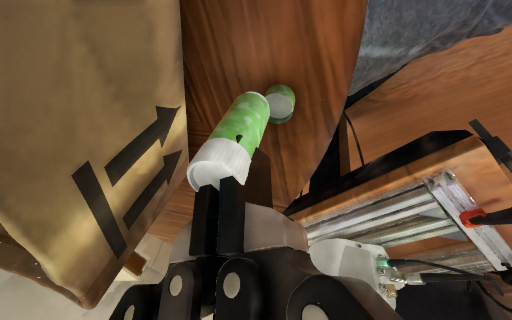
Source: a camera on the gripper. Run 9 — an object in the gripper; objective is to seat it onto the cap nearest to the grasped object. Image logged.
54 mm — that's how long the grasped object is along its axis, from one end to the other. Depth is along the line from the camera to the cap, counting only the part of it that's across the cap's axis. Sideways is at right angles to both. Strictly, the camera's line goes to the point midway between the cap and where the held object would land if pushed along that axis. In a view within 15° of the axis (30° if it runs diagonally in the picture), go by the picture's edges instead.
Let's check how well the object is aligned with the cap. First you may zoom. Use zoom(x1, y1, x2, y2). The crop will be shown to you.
zoom(130, 10, 320, 200)
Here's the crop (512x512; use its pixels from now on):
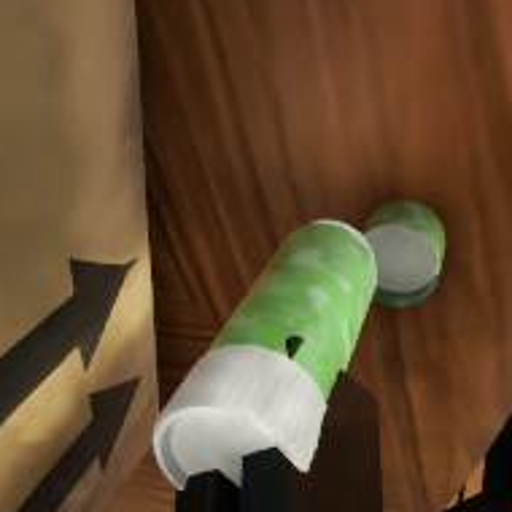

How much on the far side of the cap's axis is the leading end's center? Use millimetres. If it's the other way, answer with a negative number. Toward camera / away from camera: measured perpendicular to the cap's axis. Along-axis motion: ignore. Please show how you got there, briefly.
Leading end at (332, 260), cap at (397, 256)
Gap along the axis ≈ 18.3 mm
Pushed straight on, it lands at (353, 220)
Its miss has a component of 14.3 px towards the camera
Scale that way ≈ 4.49 px/mm
Offset = 14.3 / 4.49 = 3.2 mm
Final answer: -3.2

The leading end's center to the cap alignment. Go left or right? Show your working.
Leading end at (332, 260), cap at (397, 256)
Gap along the axis ≈ 18.3 mm
Pushed straight on, it lands at (353, 220)
Its miss has a component of 54.6 px left
Scale that way ≈ 4.84 px/mm
Offset = 54.6 / 4.84 = 11.3 mm
Final answer: right

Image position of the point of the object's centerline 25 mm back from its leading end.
(295, 333)

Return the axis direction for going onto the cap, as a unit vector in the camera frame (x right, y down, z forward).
[0.23, -0.62, 0.75]

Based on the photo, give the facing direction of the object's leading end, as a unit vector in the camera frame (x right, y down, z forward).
[0.22, -0.62, 0.75]
